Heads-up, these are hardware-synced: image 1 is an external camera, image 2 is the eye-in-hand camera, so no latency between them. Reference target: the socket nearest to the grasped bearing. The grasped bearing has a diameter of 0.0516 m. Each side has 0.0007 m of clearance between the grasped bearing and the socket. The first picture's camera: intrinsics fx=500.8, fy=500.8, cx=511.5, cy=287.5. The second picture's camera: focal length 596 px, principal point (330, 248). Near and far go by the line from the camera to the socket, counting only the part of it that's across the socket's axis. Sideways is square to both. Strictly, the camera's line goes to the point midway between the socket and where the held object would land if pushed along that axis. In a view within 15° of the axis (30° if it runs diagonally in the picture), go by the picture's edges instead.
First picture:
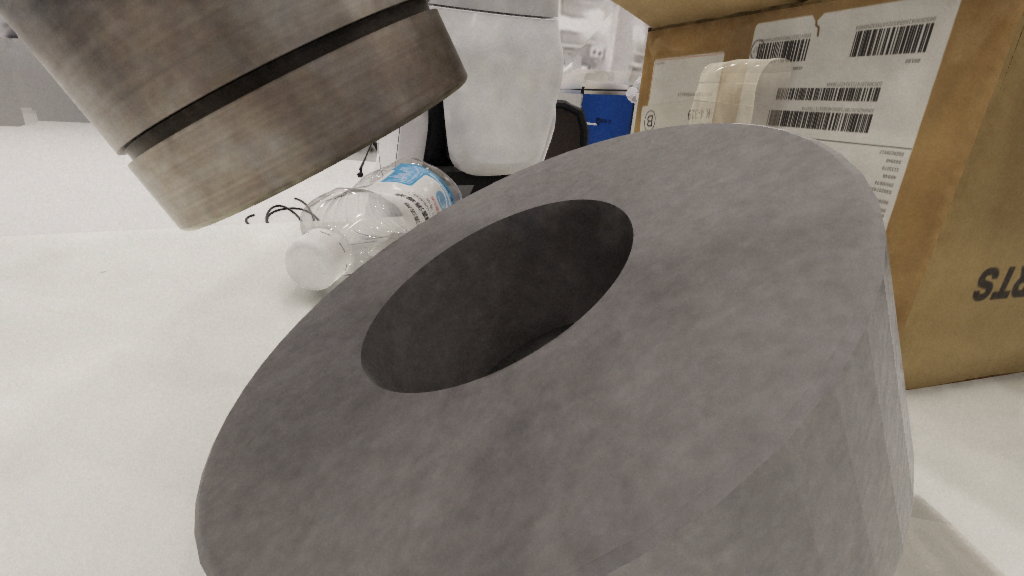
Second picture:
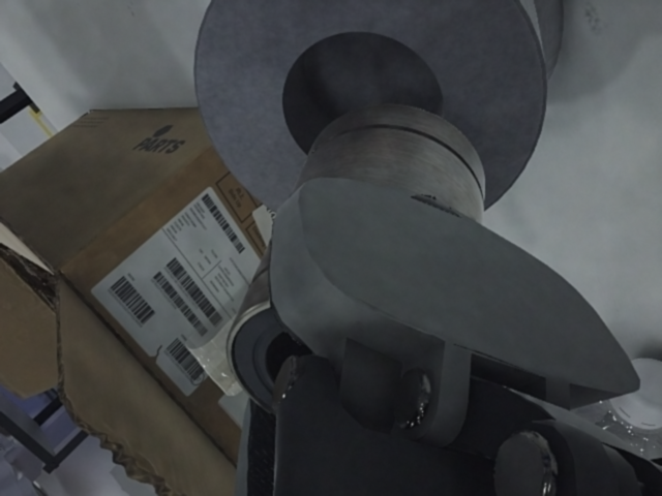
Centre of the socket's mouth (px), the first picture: (489, 280)
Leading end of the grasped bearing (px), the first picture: (331, 149)
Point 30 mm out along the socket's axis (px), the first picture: (398, 126)
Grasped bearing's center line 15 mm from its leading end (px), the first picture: (276, 60)
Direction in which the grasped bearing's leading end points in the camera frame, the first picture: [0.41, 0.79, 0.44]
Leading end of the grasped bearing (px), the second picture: (393, 183)
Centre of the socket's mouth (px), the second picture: (361, 112)
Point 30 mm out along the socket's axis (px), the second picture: (345, 162)
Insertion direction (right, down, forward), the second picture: [0.19, -0.65, 0.73]
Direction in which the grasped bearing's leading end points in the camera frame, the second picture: [0.22, -0.66, 0.72]
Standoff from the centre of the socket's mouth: 31.2 mm
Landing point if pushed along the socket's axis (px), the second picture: (404, 128)
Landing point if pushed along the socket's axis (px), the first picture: (427, 292)
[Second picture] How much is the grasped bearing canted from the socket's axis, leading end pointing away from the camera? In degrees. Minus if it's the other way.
-1
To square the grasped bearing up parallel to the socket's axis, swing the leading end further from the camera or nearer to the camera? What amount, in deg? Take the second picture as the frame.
1° further
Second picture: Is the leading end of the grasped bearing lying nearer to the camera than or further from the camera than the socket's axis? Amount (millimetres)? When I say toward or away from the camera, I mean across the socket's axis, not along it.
2.2 mm further
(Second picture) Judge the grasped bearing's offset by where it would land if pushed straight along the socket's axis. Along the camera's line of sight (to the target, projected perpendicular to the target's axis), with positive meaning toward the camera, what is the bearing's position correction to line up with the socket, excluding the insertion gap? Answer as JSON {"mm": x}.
{"mm": 2.2}
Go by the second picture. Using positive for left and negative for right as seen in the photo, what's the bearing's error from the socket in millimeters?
-15.0 mm
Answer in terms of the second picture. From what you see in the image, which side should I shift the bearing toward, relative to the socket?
The left
